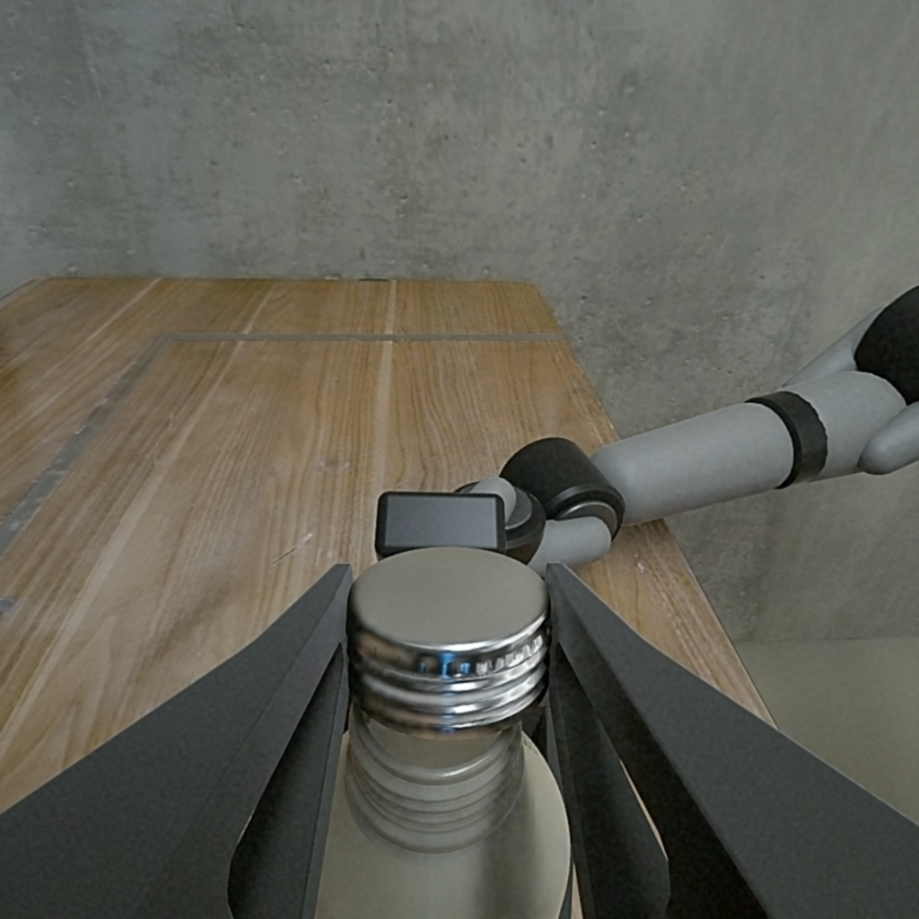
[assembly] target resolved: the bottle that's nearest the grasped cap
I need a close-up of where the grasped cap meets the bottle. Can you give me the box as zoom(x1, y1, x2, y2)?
zoom(270, 540, 590, 860)
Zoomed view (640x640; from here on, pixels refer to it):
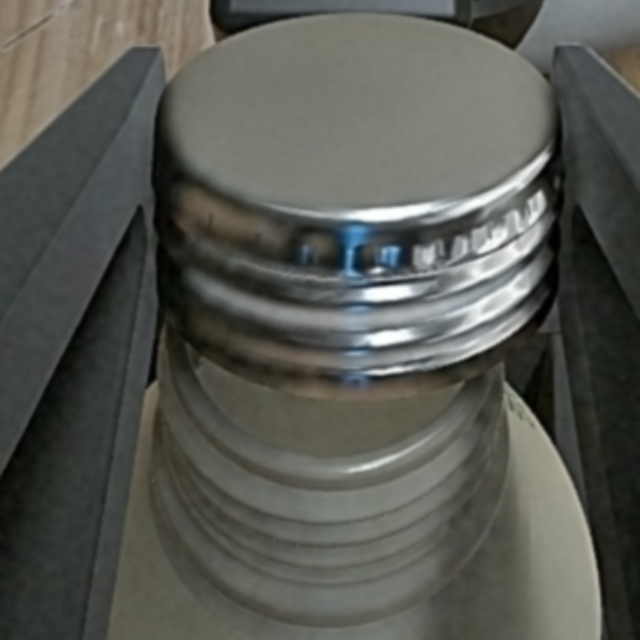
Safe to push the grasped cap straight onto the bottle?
No. Tilt the grasped cap's tail end 17° towards the camera, pivoting on its leading end. Shift the grasped cap 2.2 mm left. Then push it straight on.
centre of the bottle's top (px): (333, 308)
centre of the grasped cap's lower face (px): (357, 252)
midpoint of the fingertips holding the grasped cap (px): (358, 94)
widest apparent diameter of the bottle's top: 338 px
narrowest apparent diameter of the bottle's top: 299 px
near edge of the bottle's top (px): (327, 477)
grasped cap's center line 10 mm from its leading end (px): (358, 161)
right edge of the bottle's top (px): (502, 312)
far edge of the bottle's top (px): (338, 175)
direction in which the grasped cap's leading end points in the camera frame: [-0.01, 0.96, 0.29]
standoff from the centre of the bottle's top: 7.4 mm
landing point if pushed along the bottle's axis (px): (356, 300)
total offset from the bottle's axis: 2.4 mm
